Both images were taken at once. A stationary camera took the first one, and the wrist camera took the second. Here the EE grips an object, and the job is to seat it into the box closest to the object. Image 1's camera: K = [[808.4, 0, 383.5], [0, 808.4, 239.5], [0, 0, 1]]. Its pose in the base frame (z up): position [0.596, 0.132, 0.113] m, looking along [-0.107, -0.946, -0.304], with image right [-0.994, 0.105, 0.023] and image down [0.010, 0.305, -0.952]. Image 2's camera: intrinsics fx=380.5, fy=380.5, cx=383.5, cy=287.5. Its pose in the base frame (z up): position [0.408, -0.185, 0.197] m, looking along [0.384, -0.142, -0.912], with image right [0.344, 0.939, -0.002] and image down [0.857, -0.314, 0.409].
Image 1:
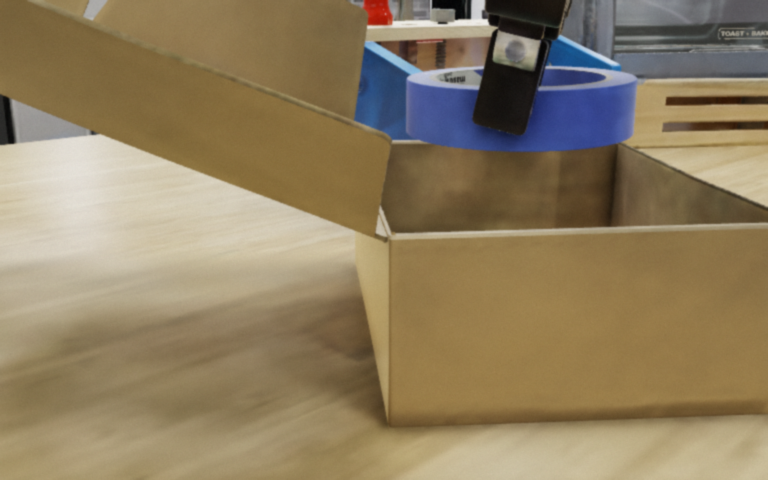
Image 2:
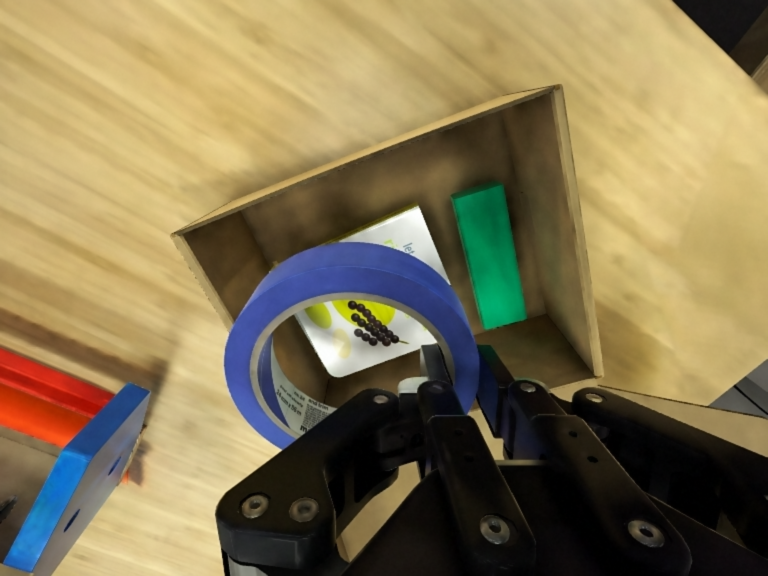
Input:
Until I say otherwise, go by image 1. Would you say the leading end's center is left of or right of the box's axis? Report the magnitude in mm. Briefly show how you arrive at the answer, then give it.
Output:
Leading end at (517, 130), box at (527, 177)
Gap along the axis ≈ 16.5 mm
Pushed straight in, it lands at (515, 165)
Its miss has a component of 12.6 px left
Scale that way ≈ 2.24 px/mm
Offset = 12.6 / 2.24 = 5.6 mm
Final answer: Left, 5.6 mm
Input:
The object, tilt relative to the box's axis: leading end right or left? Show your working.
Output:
Leading end at (517, 130)
10 mm back along its center line: (518, 108)
If it were straight, that would be at (519, 108)
The difference has a component of 0.9 px left
At about 2.21 px/mm, that's 0.9 / 2.21 = 0.4 mm
Its rear end leans asin(0.4 / 10) = 2° that way, so its leading end points right
Final answer: Right
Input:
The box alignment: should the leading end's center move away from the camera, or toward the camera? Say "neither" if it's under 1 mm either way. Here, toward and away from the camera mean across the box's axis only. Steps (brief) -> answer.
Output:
Image 1: leading end at (517, 130), box at (527, 177)
Image 2: leading end at (356, 347), box at (407, 316)
Let g be the gap along the axis, d the offset away from image 1's camera, and s the offset to the right in image 1
s ≈ -5.6 mm
In image 1 it looks 21.6 mm out along the axis: 0.97 g + 0.22 d = 21.6
In image 2 it looks -24.8 mm across the axis (right is positive): -1.0 d + 0.06 s = -24.8
Solving: g = 16.7 mm, d = 24.5 mm
Final answer: Toward
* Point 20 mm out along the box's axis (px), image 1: (530, 132)
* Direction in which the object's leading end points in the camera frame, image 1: [0.02, 0.95, 0.30]
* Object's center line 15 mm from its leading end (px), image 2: (354, 367)
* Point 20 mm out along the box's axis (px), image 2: (410, 337)
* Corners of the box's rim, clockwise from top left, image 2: (178, 232), (547, 89), (597, 385), (317, 462)
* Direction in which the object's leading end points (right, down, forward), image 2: [0.00, -0.45, 0.89]
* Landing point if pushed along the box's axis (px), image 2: (358, 329)
